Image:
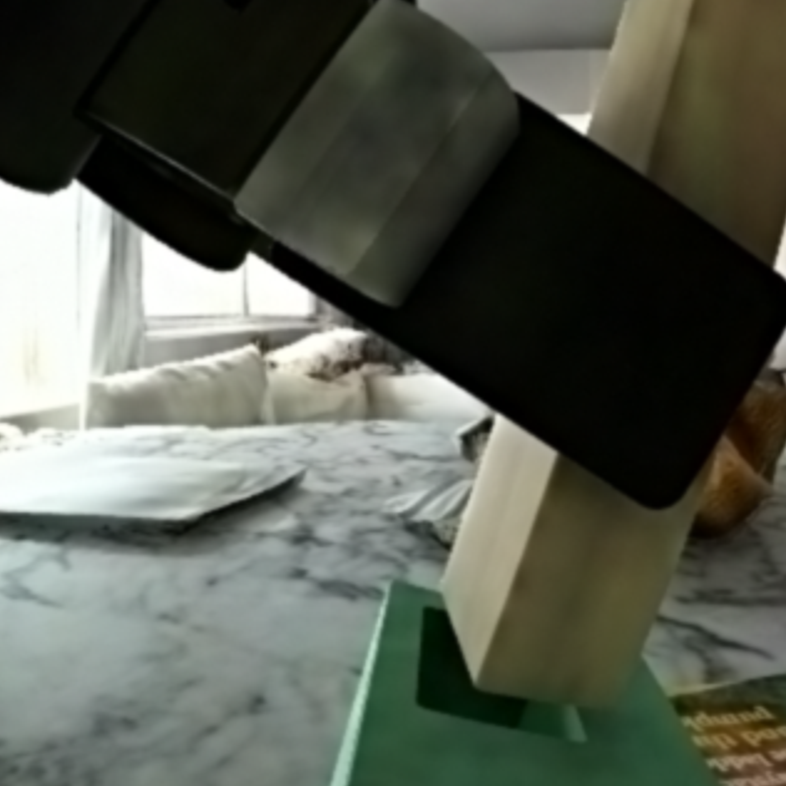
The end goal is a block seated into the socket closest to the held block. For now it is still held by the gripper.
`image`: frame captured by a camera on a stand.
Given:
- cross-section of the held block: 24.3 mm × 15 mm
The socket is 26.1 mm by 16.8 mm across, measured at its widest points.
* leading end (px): (517, 646)
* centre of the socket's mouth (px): (494, 666)
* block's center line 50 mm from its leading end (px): (667, 201)
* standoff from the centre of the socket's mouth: 3 mm
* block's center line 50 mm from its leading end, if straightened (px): (654, 198)
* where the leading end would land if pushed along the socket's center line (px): (510, 668)
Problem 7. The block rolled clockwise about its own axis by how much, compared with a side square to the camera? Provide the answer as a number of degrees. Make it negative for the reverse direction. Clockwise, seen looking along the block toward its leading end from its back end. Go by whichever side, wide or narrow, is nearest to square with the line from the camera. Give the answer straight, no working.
-22.6
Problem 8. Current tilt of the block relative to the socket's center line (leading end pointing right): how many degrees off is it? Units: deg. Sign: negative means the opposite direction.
-1.6
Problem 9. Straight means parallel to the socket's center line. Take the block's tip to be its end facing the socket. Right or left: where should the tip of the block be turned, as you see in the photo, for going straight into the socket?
right
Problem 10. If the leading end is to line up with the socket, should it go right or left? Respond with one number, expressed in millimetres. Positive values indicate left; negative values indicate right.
2
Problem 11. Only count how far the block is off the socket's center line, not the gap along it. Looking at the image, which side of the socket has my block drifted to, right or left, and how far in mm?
Right, 2 mm
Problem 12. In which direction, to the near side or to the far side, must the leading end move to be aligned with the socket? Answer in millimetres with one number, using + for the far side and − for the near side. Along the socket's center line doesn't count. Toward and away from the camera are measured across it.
-1
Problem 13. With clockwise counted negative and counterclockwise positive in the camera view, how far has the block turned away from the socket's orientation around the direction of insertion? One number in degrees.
+8.8°
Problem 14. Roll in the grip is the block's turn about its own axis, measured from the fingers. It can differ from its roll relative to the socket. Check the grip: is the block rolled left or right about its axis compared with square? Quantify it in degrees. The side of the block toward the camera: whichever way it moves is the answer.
right, 10.7 deg
